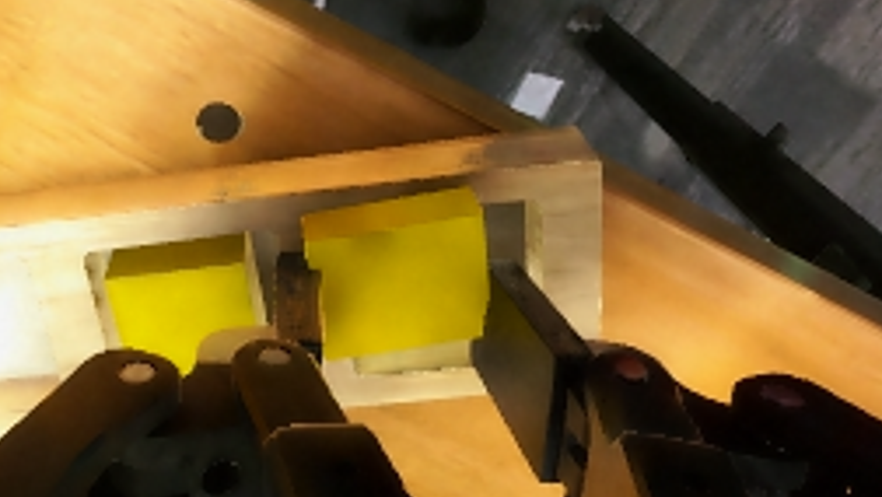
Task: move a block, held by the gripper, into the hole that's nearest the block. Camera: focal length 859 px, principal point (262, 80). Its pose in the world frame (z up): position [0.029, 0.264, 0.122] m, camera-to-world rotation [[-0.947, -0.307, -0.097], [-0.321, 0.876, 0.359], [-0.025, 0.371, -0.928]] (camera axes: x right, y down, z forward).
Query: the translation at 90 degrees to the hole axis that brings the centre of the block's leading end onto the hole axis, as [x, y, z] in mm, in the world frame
[-13.3, 5.9, 0.0]
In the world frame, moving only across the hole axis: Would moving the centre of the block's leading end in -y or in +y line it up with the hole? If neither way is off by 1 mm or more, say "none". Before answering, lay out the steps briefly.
Move right ≈ 7.7 mm, along [-0.83, -0.56, 0.00]
Move away from the camera ≈ 12.4 mm, along [-0.56, 0.83, 0.00]
y: 7.7 × -0.56 + 12.4 × 0.83 = 6.0 mm
=> +y
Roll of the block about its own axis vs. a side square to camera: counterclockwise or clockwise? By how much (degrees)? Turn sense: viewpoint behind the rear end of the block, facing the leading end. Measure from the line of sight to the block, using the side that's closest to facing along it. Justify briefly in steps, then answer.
Across its leading end, its midline runs from (310, 272) to (476, 245)
Square to the camera, that would run from (312, 279) to (475, 239)
So it's rolled about 5° clockwise
=> Clockwise, 5°
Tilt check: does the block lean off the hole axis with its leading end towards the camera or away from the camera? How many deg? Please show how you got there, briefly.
If it were straight, the block would be seen about 34° from end-on
It's seen about 33° from end-on
Its rear end leans 34 - 33 = 1° towards the camera, so its leading end points away from the camera
=> Away, 1°
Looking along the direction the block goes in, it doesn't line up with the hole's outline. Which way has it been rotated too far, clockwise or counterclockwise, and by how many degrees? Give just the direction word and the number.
counterclockwise 3
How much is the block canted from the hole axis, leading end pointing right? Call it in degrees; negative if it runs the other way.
-2
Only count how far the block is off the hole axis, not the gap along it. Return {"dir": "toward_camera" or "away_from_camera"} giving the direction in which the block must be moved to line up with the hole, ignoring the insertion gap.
{"dir": "away_from_camera"}
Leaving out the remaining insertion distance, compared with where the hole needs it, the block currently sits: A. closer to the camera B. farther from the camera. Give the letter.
A
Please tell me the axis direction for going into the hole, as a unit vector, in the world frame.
[0.00, 0.00, -1.00]
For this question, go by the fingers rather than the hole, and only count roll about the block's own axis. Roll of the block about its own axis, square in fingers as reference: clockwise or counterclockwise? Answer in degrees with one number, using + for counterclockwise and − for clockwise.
14
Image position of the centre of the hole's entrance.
(442, 292)
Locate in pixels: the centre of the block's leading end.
(393, 259)
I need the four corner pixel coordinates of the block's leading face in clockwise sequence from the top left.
(298, 214), (469, 185), (483, 302), (321, 328)
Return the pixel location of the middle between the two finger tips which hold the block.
(392, 295)
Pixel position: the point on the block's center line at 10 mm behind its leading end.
(401, 289)
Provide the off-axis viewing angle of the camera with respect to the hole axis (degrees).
37°
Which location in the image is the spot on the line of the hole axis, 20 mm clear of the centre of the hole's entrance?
(461, 359)
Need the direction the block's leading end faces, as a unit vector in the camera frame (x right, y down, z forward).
[0.00, -0.34, 0.94]
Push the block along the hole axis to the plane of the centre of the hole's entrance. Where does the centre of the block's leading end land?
(391, 248)
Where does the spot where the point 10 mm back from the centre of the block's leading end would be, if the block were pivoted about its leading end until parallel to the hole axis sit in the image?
(399, 290)
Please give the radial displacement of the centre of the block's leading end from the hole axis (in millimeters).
14.6 mm
